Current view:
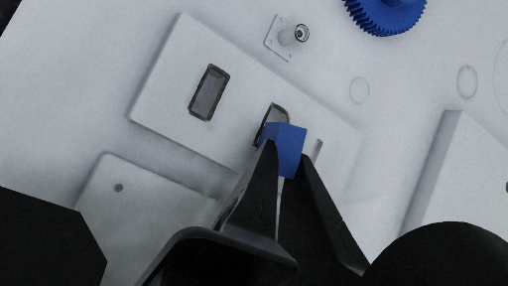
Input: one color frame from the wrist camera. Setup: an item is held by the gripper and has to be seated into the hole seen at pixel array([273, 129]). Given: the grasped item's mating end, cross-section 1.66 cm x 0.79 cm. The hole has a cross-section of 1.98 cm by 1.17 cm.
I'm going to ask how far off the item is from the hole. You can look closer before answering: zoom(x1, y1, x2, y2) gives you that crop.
zoom(170, 40, 340, 210)
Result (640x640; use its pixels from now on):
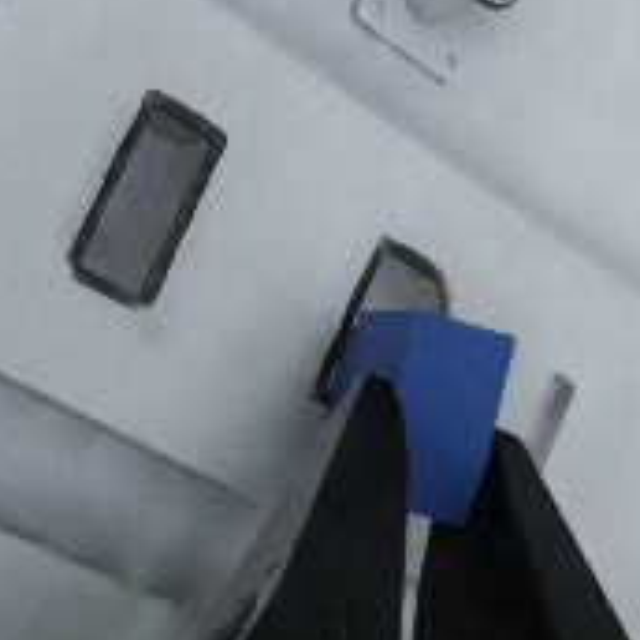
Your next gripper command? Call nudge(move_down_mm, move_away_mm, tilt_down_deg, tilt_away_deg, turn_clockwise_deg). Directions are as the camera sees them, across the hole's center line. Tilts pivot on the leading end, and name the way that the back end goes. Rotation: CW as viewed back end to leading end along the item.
nudge(-8.8, 5.6, 1, 11, 12)
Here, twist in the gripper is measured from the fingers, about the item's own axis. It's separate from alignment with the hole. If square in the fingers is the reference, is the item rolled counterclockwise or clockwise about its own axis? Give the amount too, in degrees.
9° counterclockwise
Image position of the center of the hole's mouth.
(389, 340)
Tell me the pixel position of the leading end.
(359, 408)
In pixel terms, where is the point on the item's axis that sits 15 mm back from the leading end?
(404, 414)
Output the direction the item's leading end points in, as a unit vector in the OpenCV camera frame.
[-0.32, -0.03, 0.95]
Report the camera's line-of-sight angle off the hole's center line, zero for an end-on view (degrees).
32
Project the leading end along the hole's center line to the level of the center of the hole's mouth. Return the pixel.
(344, 405)
